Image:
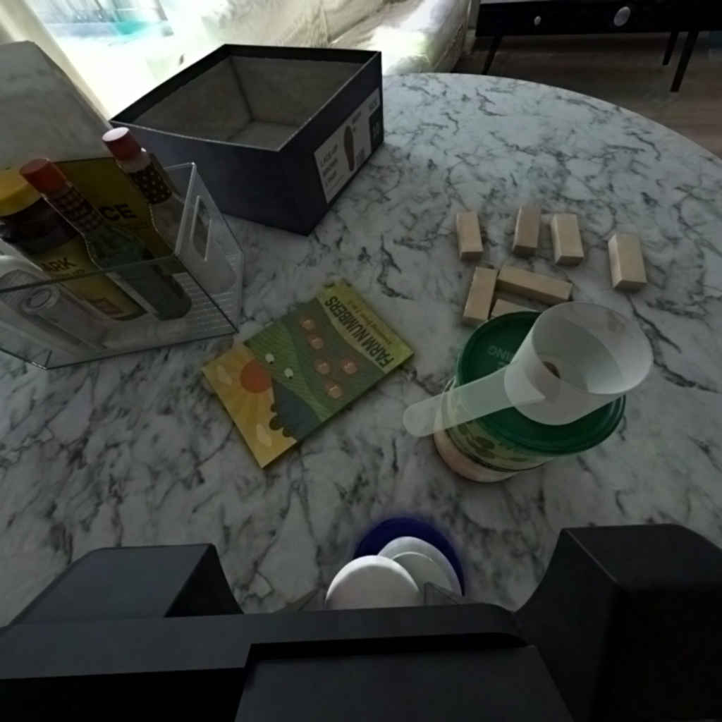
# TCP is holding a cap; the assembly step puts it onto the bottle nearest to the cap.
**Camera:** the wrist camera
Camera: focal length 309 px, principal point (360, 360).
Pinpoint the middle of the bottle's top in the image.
(414, 600)
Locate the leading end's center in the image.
(373, 613)
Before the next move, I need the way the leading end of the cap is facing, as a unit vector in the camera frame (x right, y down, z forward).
[-0.02, 0.33, 0.94]
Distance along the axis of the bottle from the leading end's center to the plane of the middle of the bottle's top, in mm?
Hard to tell from nearly end-on: about 4 to 25 mm. A look from the side would help.
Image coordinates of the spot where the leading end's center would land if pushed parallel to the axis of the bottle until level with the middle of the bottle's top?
(375, 606)
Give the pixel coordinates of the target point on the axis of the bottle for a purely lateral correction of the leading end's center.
(415, 607)
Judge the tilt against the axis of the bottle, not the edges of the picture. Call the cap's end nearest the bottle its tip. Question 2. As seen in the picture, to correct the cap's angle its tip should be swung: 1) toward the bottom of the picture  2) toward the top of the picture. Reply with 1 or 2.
1
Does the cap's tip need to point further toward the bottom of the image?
Yes
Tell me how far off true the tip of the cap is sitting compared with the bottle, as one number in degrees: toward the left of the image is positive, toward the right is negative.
7°
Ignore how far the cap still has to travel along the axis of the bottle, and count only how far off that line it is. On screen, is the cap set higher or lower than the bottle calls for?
lower
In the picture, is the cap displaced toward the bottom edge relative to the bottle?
Yes
